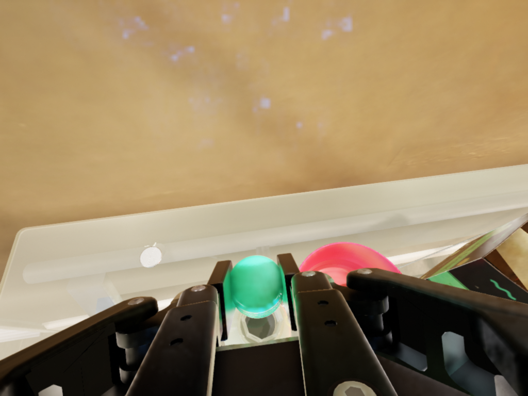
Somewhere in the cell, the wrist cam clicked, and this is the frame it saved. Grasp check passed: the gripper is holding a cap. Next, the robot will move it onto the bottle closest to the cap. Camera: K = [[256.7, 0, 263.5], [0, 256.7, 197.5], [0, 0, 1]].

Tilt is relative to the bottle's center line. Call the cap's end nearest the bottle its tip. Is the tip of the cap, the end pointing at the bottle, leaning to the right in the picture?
Yes

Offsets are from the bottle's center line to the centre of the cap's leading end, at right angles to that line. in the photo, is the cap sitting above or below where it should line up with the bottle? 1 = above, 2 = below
1

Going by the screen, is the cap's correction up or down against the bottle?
The correction is down on the screen.

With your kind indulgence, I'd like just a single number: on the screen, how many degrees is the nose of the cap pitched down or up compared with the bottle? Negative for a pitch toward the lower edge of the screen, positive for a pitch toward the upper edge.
-3°

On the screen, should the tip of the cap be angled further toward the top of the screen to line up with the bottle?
Yes

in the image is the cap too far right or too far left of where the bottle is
too far left

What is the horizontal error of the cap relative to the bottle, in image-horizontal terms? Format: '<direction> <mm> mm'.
left 2.6 mm
